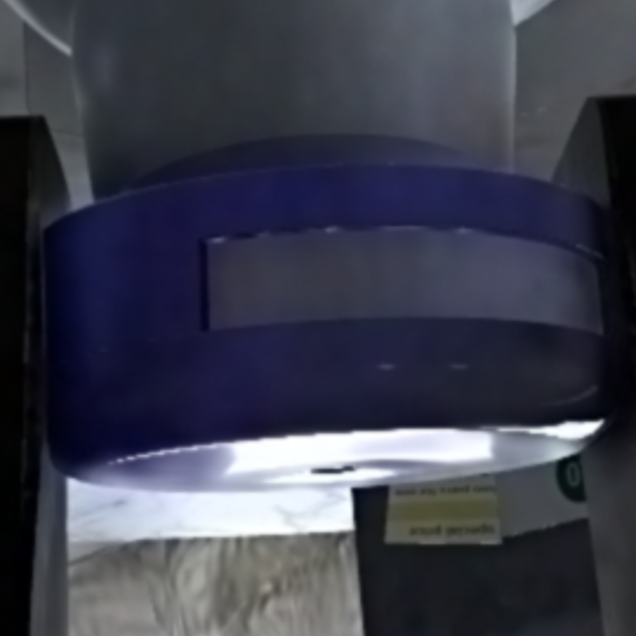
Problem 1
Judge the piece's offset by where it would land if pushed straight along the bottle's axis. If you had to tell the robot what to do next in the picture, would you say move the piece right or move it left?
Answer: I'd say move it left.
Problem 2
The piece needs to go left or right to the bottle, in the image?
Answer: Left
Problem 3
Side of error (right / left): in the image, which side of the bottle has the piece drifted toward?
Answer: Right
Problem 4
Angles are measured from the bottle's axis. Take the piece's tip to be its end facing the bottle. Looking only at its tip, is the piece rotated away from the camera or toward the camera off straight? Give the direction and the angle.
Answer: Toward the camera, 9°
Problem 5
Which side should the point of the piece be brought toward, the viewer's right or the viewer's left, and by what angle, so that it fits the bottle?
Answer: The viewer's left, 2°
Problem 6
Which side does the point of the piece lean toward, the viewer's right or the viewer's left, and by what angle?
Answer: The viewer's right, 2°
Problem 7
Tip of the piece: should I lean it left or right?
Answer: Left.
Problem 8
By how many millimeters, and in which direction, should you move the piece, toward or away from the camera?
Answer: 4.9 mm away from the camera
